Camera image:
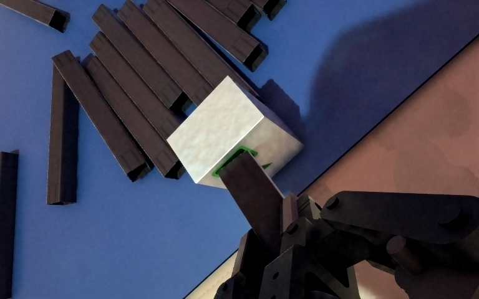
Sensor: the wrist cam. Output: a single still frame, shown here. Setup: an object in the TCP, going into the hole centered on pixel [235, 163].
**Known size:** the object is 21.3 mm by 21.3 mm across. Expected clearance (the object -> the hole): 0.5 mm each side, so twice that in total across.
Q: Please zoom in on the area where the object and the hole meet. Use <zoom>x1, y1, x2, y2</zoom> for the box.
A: <zoom>170, 100, 320, 250</zoom>
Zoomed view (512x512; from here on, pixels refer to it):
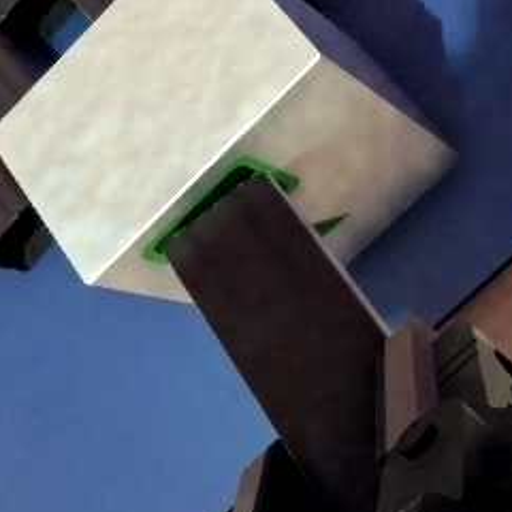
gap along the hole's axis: 8.8 mm
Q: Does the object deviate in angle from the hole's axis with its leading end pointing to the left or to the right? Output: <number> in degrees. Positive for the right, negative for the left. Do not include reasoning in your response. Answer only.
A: 2
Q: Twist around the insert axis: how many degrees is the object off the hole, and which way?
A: 10°, clockwise
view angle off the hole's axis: 65°
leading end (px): (233, 230)
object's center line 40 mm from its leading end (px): (367, 424)
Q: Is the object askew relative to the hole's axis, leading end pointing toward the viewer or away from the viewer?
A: away
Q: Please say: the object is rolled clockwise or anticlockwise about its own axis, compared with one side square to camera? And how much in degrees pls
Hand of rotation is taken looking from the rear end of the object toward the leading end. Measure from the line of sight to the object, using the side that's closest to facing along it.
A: anticlockwise, 6°
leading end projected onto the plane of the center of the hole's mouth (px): (204, 192)
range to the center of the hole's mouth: 20.8 cm
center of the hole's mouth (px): (223, 217)
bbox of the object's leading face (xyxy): [156, 166, 304, 288]
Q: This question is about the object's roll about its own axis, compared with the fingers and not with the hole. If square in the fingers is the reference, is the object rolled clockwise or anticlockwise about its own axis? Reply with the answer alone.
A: clockwise
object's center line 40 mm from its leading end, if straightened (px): (380, 422)
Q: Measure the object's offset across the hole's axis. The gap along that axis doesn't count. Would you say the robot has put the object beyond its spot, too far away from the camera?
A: No
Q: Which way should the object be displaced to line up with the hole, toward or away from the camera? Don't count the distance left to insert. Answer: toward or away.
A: away
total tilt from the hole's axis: 6°
